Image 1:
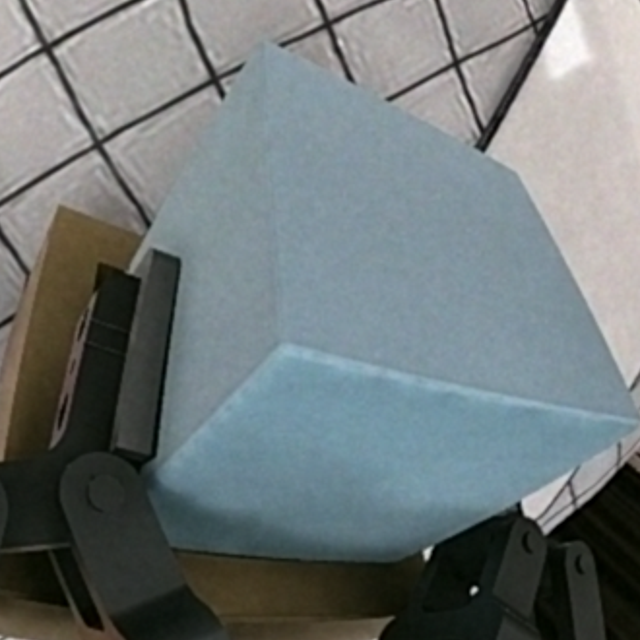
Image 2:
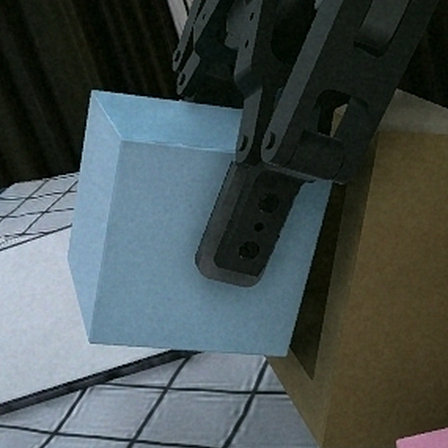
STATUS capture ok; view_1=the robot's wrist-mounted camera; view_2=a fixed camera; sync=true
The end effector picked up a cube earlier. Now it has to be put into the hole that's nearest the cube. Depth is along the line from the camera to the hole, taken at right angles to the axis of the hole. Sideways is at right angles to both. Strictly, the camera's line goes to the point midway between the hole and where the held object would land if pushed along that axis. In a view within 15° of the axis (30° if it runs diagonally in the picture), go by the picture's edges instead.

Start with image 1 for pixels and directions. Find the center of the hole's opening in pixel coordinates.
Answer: [231, 413]

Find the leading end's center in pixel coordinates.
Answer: [254, 417]

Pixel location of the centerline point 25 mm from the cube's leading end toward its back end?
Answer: [308, 365]

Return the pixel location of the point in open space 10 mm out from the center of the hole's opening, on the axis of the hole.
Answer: [251, 392]

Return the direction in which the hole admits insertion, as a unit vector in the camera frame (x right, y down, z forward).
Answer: [-0.55, 0.72, 0.42]

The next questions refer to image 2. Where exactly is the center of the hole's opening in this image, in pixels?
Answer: [292, 239]

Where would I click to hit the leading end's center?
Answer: [277, 226]

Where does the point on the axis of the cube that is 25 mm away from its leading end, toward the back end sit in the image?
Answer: [213, 220]

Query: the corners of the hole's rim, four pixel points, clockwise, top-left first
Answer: [275, 115], [350, 166], [312, 382], [251, 291]

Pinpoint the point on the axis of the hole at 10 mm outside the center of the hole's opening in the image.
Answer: [266, 238]

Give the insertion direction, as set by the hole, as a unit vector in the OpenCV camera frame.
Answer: [0.99, 0.02, 0.12]

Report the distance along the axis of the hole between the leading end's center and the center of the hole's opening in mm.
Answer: 5 mm

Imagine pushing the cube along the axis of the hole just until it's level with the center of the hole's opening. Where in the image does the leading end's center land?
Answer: [291, 227]

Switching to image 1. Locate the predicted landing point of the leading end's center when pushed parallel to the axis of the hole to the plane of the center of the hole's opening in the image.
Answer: [243, 428]

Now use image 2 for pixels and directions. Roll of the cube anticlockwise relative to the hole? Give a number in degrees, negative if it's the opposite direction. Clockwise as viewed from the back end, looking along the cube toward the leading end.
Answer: -1.8

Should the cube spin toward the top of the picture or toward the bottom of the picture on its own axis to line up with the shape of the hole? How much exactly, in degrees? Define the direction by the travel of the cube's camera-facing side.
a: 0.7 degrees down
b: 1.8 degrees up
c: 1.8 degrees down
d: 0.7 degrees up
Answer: b

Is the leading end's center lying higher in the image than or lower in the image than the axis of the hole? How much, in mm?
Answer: 4 mm higher

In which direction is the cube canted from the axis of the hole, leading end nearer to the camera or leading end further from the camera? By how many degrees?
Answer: 4.0 degrees further

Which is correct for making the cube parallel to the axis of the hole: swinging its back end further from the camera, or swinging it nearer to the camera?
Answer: further

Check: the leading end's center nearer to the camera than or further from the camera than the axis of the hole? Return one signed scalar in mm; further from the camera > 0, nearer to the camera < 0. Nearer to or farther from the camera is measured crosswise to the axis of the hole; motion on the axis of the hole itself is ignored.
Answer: 1

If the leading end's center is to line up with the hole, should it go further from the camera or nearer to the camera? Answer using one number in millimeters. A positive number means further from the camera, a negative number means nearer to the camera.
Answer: -1

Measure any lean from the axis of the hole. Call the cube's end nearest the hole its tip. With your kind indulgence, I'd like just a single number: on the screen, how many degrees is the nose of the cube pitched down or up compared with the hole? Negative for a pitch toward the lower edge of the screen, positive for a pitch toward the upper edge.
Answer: -3.8°

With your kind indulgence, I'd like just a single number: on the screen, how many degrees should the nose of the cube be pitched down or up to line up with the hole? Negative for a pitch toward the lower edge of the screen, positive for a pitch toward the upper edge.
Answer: +3.8°
